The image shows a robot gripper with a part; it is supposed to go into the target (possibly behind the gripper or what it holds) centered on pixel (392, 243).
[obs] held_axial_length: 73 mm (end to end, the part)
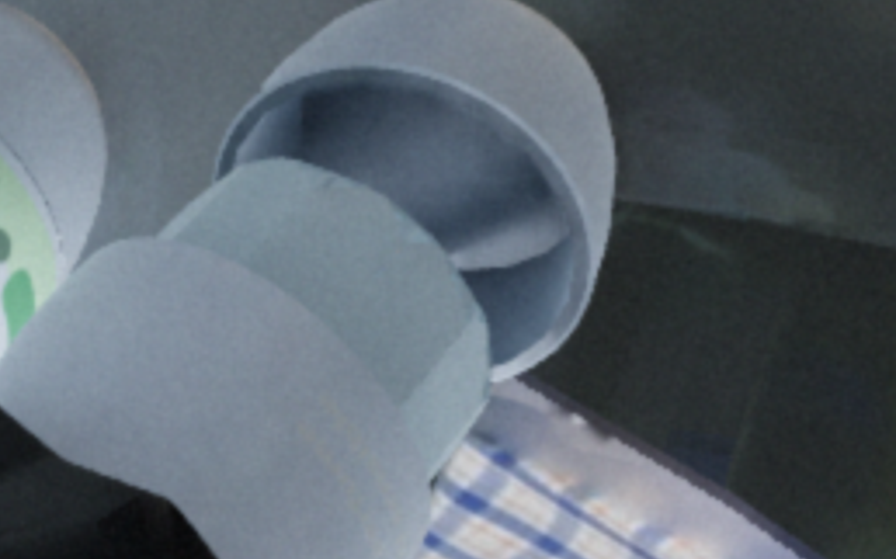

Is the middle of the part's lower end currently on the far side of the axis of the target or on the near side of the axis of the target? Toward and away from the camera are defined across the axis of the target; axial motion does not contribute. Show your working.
Leading end at x=339, y=309, target at x=392, y=243
Gap along the axis ≈ 13.0 mm
Pushed straight in, it lands at x=374, y=245
Its miss has a component of 10.4 px to the far side
Scale that way ≈ 5.59 px/mm
Offset = 10.4 / 5.59 = 1.9 mm
Final answer: Far side
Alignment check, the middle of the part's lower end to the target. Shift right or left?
Right
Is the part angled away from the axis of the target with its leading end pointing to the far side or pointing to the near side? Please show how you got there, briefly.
If it were straight, the part would be seen about 47° from end-on
It's seen about 55° from end-on
Its tail end leans 55 - 47 = 8° to the far side, so its leading end points to the near side
Final answer: Near side
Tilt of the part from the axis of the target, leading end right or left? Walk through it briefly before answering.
Leading end at x=339, y=309
30 mm back along its center line: x=202, y=464
If it were straight, that would be at x=247, y=474
The difference has a component of 45.0 px left
At about 8.22 px/mm, that's 45.0 / 8.22 = 5.5 mm
Its tail end leans asin(5.5 / 30) = 11° that way, so its leading end points right
Final answer: Right
